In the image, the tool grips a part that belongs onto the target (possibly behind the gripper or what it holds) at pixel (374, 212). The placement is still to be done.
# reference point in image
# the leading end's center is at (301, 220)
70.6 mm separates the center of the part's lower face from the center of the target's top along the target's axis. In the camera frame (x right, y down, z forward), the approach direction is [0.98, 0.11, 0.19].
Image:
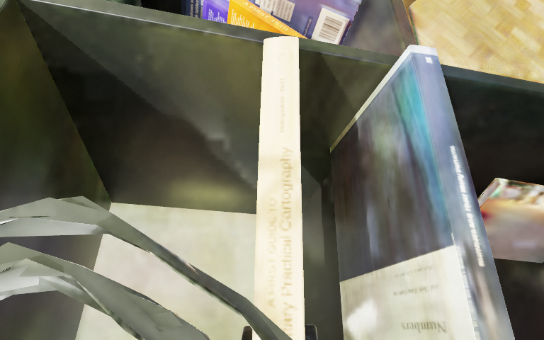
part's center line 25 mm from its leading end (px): (271, 220)
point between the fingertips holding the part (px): (280, 339)
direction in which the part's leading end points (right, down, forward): [1.00, -0.01, -0.08]
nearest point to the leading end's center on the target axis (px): (299, 206)
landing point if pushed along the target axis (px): (378, 226)
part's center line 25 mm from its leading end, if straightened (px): (272, 218)
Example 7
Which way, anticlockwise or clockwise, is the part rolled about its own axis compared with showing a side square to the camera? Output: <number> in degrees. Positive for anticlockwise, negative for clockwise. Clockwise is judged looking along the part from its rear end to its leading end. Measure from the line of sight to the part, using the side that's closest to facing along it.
15.8
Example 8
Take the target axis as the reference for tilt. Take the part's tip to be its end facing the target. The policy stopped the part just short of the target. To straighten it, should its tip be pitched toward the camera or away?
Its tip should be pitched away from the camera.
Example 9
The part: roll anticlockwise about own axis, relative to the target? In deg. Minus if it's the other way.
-1.3
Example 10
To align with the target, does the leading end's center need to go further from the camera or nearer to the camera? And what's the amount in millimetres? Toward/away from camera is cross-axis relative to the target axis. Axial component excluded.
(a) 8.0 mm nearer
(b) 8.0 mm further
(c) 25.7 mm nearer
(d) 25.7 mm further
b
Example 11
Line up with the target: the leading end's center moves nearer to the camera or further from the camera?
further
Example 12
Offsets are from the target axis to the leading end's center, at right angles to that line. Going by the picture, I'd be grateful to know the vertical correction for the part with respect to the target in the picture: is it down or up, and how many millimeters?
Up, 11.9 mm
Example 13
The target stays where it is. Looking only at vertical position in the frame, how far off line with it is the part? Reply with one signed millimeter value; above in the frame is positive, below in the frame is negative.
-11.9 mm
